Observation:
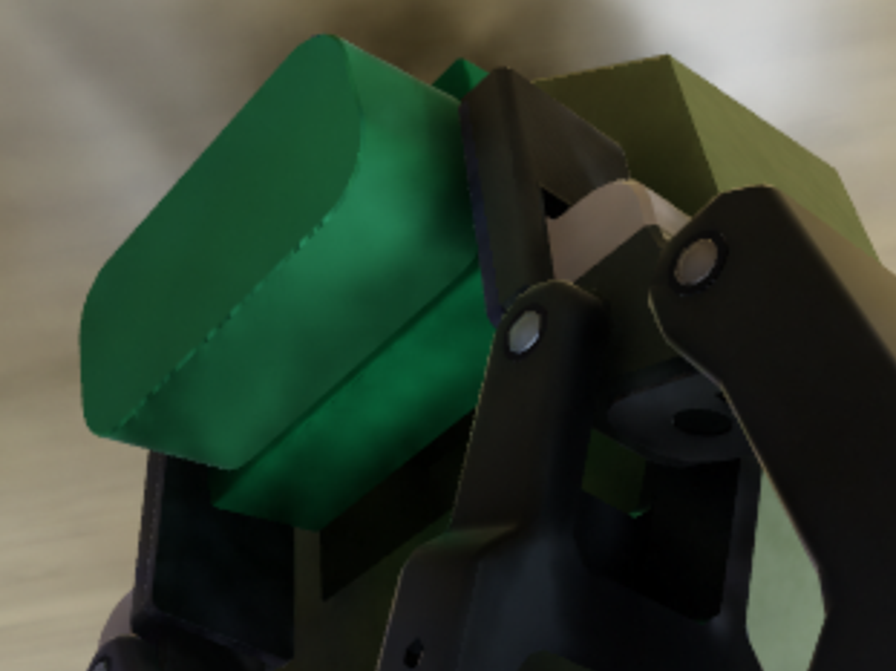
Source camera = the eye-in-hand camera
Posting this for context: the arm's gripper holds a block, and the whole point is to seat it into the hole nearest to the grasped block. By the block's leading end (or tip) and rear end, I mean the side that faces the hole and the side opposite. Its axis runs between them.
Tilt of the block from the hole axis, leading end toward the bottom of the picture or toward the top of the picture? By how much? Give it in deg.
Up, 4°

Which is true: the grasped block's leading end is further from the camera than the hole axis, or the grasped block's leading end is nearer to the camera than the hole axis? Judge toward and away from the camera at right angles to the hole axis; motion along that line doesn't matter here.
Further

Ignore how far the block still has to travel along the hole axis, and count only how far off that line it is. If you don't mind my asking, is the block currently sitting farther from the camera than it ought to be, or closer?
farther

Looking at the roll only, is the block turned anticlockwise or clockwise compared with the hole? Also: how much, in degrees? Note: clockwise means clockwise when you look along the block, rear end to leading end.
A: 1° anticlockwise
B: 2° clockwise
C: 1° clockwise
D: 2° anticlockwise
D

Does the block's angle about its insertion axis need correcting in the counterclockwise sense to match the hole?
No.

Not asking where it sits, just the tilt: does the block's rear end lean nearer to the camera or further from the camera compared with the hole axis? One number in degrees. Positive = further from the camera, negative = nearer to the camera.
-8
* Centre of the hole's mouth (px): [455, 398]
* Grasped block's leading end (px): [433, 328]
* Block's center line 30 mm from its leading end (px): [262, 264]
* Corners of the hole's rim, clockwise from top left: [317, 421], [598, 178], [648, 365], [321, 603]
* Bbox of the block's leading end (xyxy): [284, 108, 633, 535]
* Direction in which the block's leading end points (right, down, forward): [0.76, 0.31, 0.56]
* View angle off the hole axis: 56°
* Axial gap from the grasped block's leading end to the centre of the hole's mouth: 5.5 mm
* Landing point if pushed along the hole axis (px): [463, 343]
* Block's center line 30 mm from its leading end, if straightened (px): [256, 242]
